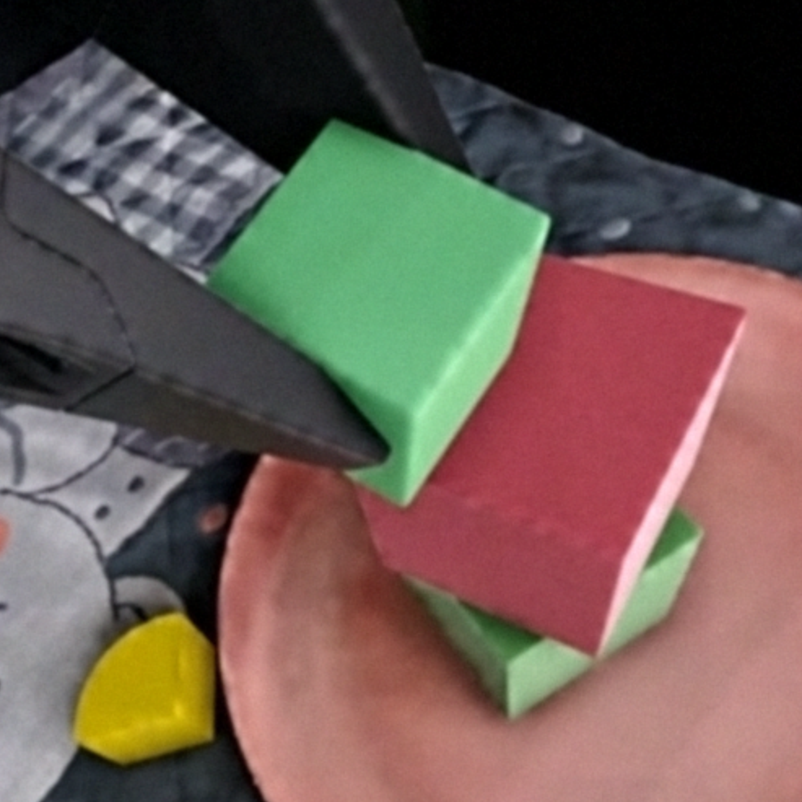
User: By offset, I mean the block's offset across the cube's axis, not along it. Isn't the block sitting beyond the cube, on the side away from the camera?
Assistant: No
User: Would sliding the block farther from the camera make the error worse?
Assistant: No
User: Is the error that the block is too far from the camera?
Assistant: No
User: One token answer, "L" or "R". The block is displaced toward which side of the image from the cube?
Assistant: L
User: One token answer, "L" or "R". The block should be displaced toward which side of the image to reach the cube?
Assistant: R
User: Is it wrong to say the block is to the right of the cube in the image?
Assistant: Yes
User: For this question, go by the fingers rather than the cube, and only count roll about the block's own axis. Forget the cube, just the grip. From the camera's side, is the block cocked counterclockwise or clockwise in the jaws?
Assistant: clockwise
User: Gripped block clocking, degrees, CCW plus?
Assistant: -10°
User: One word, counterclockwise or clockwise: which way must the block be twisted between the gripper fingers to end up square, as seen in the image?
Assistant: counterclockwise
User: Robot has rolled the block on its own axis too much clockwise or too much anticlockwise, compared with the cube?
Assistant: clockwise
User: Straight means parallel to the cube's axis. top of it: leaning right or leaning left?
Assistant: right
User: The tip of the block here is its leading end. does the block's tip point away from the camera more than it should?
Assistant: yes
